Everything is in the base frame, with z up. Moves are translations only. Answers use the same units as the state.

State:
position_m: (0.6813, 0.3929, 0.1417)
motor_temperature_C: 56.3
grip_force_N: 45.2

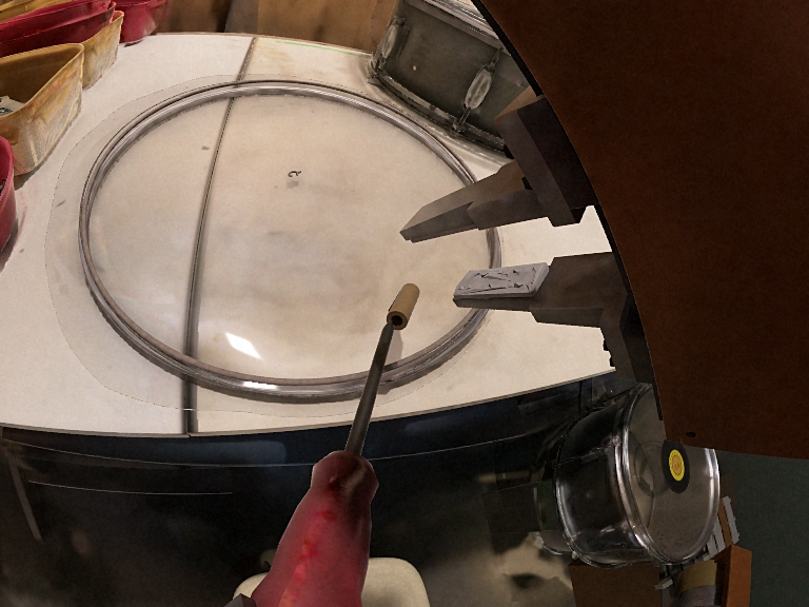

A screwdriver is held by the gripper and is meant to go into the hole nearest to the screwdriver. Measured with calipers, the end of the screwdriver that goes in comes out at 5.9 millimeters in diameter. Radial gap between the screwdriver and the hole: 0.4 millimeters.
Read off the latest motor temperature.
56.3 C
